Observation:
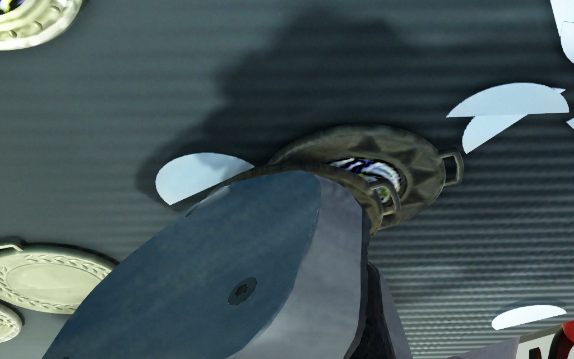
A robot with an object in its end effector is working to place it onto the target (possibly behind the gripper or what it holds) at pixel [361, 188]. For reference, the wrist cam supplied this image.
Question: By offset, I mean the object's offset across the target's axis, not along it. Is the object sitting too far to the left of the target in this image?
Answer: Yes
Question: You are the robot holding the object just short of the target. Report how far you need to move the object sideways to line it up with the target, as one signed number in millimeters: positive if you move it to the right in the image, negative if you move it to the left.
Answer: +13.1 mm
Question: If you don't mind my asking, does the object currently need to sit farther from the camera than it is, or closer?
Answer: closer
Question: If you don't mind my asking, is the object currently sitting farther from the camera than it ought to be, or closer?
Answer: farther
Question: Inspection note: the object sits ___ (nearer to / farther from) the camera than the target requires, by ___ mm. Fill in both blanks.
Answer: Farther from, 3.3 mm
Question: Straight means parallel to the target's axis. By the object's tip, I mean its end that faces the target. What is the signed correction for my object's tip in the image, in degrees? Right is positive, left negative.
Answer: 2°
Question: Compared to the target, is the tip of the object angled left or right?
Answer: Left.
